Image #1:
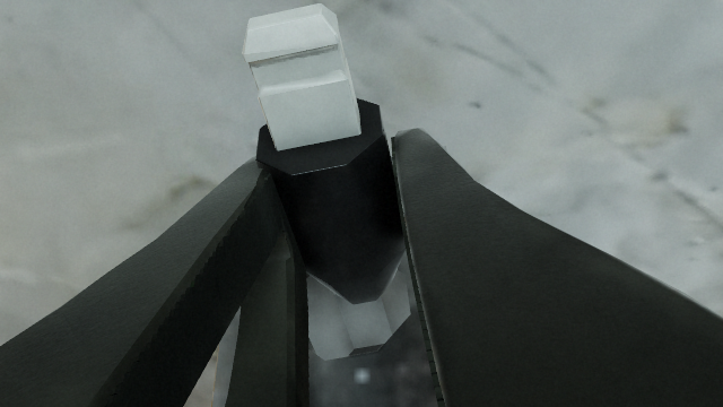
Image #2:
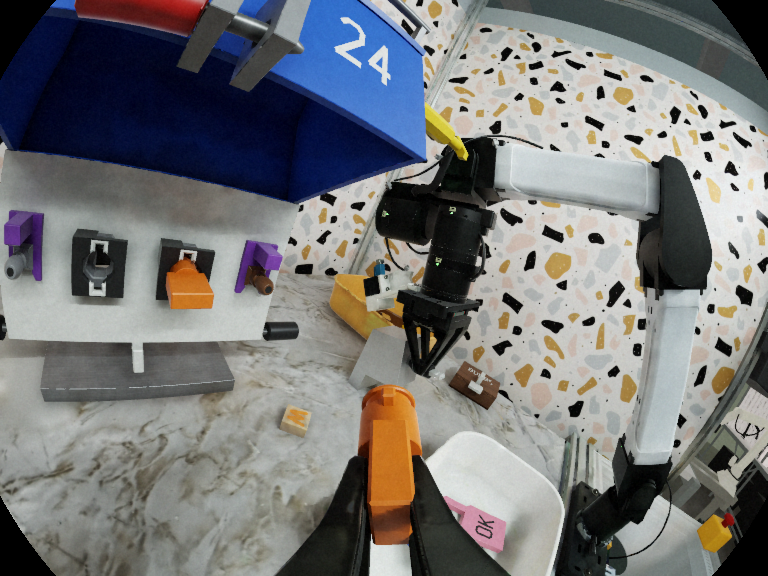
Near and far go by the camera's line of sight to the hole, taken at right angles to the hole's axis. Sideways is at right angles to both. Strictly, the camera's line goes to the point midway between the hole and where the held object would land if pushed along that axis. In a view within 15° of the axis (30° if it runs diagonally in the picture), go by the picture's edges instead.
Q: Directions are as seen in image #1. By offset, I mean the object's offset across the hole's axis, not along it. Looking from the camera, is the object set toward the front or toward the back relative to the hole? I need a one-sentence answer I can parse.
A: It is set toward the back.
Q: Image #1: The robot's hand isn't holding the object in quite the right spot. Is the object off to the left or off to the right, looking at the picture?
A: It's off to the right.
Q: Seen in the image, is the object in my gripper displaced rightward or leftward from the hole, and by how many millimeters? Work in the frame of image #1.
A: Rightward, 4 mm
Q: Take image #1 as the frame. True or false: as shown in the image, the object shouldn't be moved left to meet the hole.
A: False
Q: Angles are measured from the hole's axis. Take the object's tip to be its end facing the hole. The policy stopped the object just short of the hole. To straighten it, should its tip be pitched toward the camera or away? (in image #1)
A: Its tip should be pitched away from the camera.
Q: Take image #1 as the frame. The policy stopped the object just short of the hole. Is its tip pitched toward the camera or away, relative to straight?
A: Its tip is pitched toward the camera.
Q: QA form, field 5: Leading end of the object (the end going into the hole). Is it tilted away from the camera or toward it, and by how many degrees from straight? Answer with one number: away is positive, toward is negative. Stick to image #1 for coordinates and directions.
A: -2°
